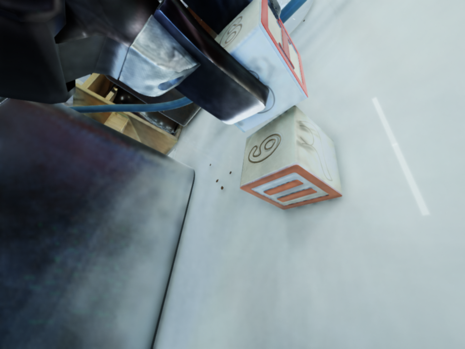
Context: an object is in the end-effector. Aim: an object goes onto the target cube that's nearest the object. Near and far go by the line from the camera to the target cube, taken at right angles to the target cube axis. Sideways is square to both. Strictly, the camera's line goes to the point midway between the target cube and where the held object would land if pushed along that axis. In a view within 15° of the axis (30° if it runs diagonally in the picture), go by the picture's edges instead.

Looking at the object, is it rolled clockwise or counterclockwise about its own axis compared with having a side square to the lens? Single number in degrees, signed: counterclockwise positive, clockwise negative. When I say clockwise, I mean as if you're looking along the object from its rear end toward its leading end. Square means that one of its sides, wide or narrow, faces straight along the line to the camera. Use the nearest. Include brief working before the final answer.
Across its leading end, its midline runs from (245, 112) to (304, 74)
Square to the camera, that would run from (246, 119) to (301, 68)
So it's rolled about 22° clockwise
Final answer: -22

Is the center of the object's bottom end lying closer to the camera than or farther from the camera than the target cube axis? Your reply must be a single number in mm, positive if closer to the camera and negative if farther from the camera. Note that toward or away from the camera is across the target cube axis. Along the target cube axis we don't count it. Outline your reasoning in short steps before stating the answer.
Leading end at (271, 95), target cube at (265, 148)
Gap along the axis ≈ 5.6 mm
Pushed straight on, it lands at (279, 102)
Its miss has a component of 17.3 px farther from the camera
Scale that way ≈ 1.13 px/mm
Offset = 17.3 / 1.13 = 15.3 mm
Final answer: -15.3

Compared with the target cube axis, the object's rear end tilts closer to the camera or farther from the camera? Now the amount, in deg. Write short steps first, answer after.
If it were straight, the object would be seen about 65° from end-on
It's seen about 60° from end-on
Its rear end leans 65 - 60 = 5° closer to the camera, so its leading end points farther from the camera
Final answer: 5° closer

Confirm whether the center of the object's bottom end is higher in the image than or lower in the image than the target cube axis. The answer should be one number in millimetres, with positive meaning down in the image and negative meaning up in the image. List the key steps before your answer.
Leading end at (271, 95), target cube at (265, 148)
Gap along the axis ≈ 5.6 mm
Pushed straight on, it lands at (279, 102)
Its miss has a component of 43.9 px up in the image
Scale that way ≈ 2.35 px/mm
Offset = 43.9 / 2.35 = 18.7 mm
Final answer: -18.7

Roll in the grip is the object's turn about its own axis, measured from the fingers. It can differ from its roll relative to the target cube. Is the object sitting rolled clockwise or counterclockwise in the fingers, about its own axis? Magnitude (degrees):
13° counterclockwise
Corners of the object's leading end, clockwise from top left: (247, 93), (301, 54), (308, 98), (243, 134)
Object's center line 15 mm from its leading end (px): (251, 70)
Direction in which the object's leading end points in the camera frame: [0.68, 0.43, 0.59]
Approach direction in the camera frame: [0.77, 0.41, 0.48]
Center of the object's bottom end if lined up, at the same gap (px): (256, 141)
